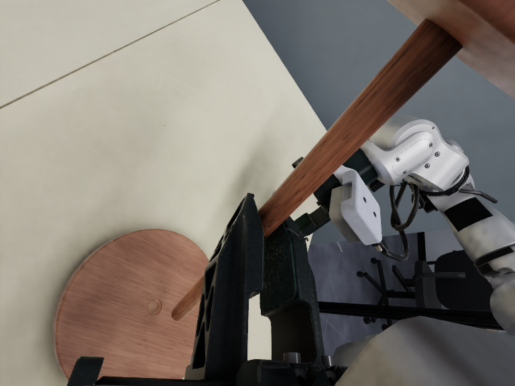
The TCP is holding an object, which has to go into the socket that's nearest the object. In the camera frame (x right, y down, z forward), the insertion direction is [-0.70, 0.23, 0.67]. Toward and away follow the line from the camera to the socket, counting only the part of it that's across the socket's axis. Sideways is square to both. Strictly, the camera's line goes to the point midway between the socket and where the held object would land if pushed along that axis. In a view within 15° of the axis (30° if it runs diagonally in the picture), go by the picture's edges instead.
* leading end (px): (178, 313)
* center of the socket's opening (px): (155, 307)
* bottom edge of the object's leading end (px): (176, 321)
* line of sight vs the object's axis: 21 degrees
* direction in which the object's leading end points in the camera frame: [-0.48, 0.60, 0.64]
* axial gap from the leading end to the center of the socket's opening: 33.1 mm
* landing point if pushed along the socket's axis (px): (160, 310)
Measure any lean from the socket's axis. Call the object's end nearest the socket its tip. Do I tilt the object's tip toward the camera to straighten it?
Yes.
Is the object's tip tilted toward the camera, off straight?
No.
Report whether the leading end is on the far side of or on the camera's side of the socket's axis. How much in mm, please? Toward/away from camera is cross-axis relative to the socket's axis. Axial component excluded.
6.6 mm to the far side
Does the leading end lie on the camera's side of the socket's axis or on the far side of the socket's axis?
far side
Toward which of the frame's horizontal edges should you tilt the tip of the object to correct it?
Toward the top edge
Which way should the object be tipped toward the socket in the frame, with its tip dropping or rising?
rising
